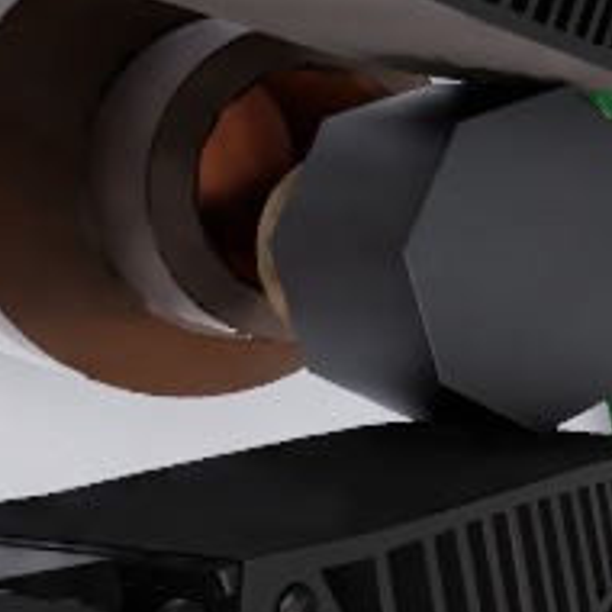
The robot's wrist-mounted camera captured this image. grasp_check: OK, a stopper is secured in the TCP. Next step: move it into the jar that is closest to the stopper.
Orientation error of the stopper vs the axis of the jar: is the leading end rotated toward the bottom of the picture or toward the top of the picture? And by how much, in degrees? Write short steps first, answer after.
Leading end at (346, 247)
20 mm back along its center line: (486, 255)
If it were straight, that would be at (468, 273)
The difference has a component of 21.8 px toward the top of the picture
At about 10.75 px/mm, that's 21.8 / 10.75 = 2.0 mm
Its back end leans asin(2.0 / 20) = 6° that way, so its leading end points toward the bottom of the picture
=> down, 6°

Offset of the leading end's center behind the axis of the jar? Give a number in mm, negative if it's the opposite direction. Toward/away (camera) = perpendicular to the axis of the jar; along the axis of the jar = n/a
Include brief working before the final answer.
Leading end at (346, 247), jar at (316, 183)
Gap along the axis ≈ 13.7 mm
Pushed straight in, it lands at (270, 231)
Its miss has a component of 33.5 px toward the viewer
Scale that way ≈ 9.39 px/mm
Offset = 33.5 / 9.39 = 3.6 mm
=> -3.6

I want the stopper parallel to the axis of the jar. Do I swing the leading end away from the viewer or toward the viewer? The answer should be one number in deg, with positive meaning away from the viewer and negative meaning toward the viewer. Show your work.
If it were straight, the stopper would be seen about 32° from end-on
It's seen about 36° from end-on
Its back end leans 36 - 32 = 4° away from the viewer, so its leading end points toward the viewer
=> 4
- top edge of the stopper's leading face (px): (362, 147)
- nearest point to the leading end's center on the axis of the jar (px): (392, 197)
